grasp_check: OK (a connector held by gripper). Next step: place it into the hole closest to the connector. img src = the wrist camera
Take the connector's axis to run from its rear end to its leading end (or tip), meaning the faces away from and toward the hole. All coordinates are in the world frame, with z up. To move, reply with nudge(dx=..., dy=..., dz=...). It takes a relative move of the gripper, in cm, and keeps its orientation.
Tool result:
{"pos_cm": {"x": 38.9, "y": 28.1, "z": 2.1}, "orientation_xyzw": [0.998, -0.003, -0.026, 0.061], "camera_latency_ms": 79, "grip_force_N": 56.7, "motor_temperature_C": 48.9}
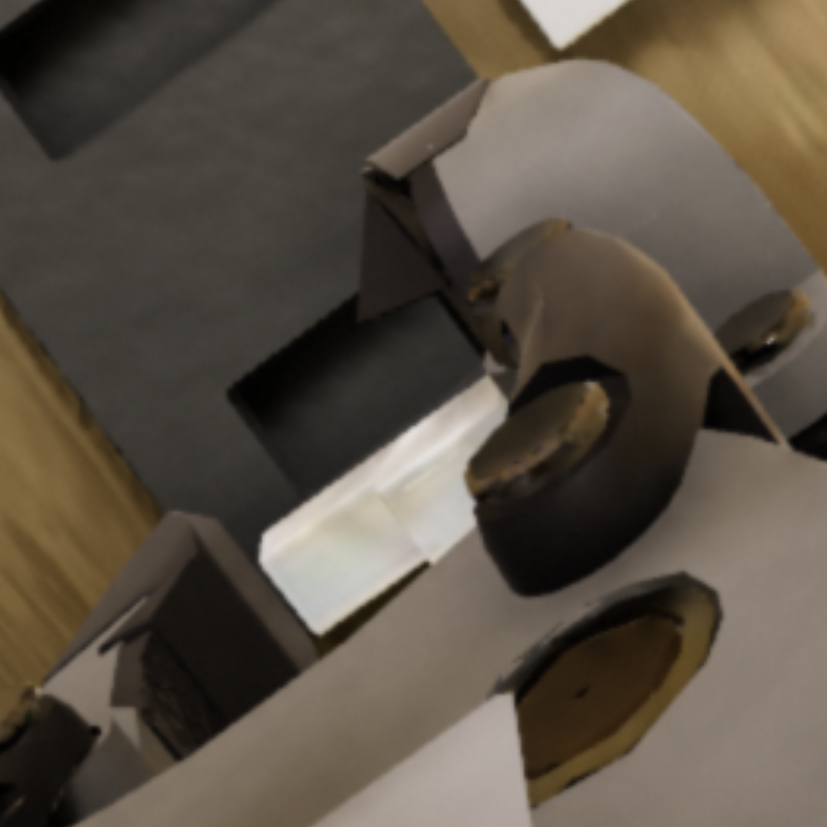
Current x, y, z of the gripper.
{"x": 38.9, "y": 28.1, "z": 2.1}
